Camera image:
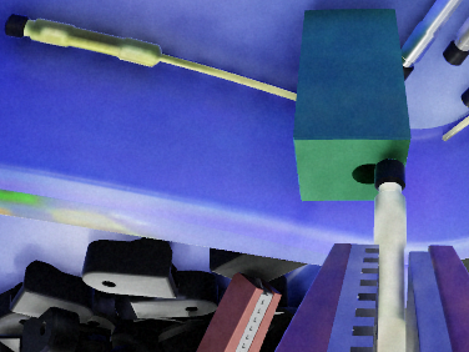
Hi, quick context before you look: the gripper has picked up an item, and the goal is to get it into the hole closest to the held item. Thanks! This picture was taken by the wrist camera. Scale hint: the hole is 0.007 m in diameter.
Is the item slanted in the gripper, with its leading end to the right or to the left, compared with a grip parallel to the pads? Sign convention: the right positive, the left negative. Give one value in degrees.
-1
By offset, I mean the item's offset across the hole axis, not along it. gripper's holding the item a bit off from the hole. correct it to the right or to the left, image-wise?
to the left
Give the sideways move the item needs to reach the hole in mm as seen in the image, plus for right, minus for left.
-4.2 mm
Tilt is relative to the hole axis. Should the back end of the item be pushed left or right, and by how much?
Right, 3°
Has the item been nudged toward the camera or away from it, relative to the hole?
Toward it
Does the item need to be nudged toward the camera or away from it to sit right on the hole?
Away from it
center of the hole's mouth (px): (369, 174)
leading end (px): (390, 165)
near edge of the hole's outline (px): (368, 163)
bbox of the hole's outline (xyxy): [352, 163, 386, 184]
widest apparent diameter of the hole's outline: 35 px
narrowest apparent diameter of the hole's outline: 21 px
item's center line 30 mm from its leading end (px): (390, 310)
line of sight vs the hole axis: 53 degrees
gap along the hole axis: 1.2 mm
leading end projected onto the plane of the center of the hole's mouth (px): (389, 160)
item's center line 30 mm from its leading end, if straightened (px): (400, 311)
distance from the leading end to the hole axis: 5.8 mm
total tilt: 3 degrees
